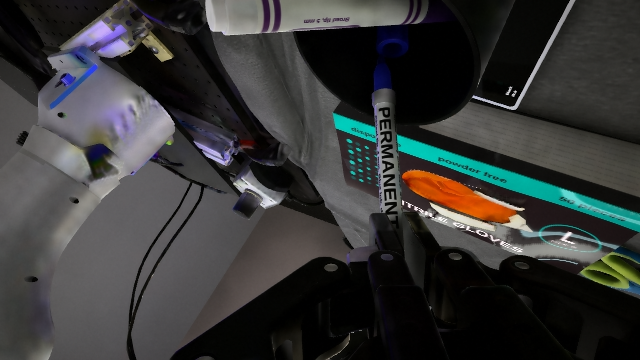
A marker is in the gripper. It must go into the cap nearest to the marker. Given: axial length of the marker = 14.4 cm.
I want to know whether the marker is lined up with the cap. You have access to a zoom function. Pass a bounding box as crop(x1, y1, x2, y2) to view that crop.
crop(310, 20, 410, 120)
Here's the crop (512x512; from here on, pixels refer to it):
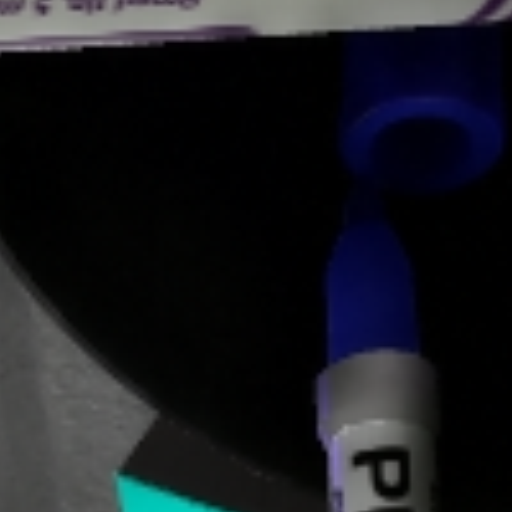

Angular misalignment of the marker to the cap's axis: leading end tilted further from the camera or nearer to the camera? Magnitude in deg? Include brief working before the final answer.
Leading end at (361, 178)
30 mm back along its center line: (380, 447)
If it were straight, that would be at (356, 449)
The difference has a component of 0.5 px nearer to the camera
At about 5.01 px/mm, that's 0.5 / 5.01 = 0.1 mm
Its rear end leans asin(0.1 / 30) = 0° that way
Final answer: 0 deg

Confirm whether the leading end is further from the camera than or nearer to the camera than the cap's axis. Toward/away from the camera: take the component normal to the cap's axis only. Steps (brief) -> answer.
Leading end at (361, 178), cap at (421, 148)
Gap along the axis ≈ 1.7 mm
Pushed straight in, it lands at (362, 163)
Its miss has a component of 12.5 px further from the camera
Scale that way ≈ 6.21 px/mm
Offset = 12.5 / 6.21 = 2.0 mm
Final answer: further

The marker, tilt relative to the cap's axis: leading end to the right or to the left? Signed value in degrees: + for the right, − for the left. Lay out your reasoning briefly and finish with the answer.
Leading end at (361, 178)
30 mm back along its center line: (380, 447)
If it were straight, that would be at (356, 449)
The difference has a component of 23.7 px to the right
At about 10.67 px/mm, that's 23.7 / 10.67 = 2.2 mm
Its rear end leans asin(2.2 / 30) = 4° that way, so its leading end points to the left
Final answer: -4
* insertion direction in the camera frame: [0.06, -0.95, 0.29]
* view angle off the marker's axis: 55 deg
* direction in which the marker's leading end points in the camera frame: [-0.01, -0.95, 0.31]
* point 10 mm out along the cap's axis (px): (420, 236)
